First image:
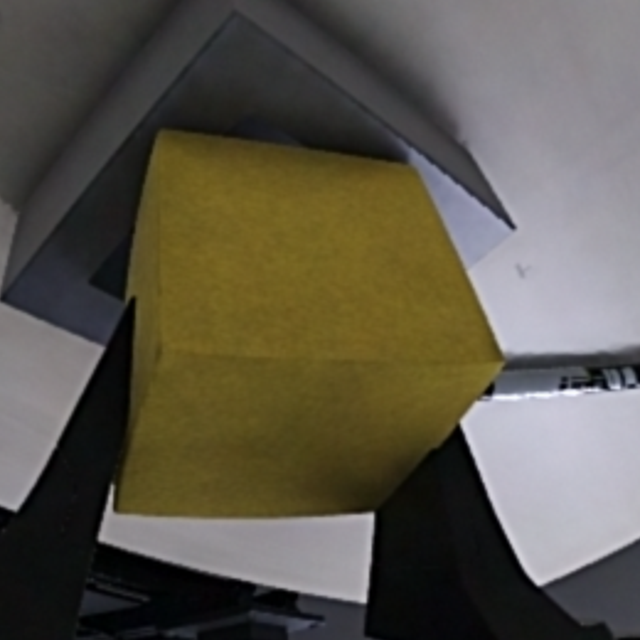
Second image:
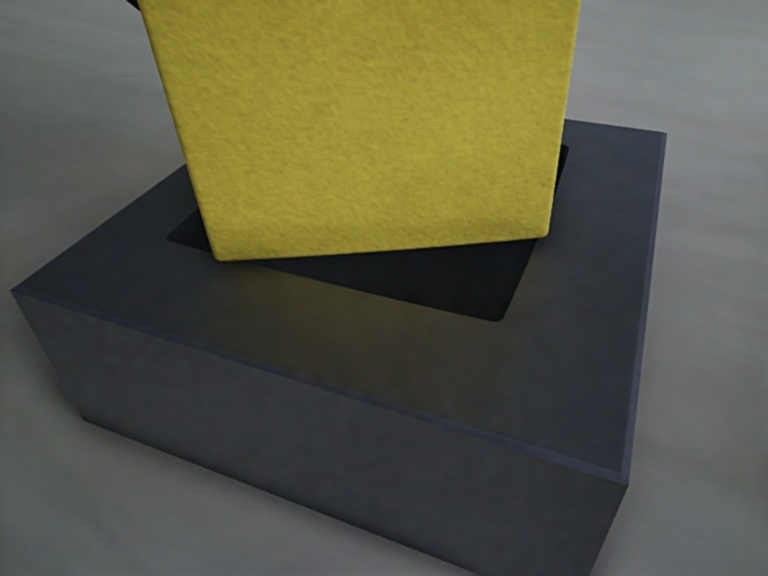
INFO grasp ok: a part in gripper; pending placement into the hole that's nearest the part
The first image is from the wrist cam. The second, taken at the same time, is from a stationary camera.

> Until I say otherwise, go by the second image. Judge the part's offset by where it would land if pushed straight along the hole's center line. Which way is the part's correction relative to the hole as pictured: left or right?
Right

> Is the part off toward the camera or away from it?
away

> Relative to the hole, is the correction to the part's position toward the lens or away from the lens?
Toward the lens

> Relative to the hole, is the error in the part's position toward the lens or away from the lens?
Away from the lens

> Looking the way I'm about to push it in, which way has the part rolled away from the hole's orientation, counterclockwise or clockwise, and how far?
Counterclockwise, 26°.
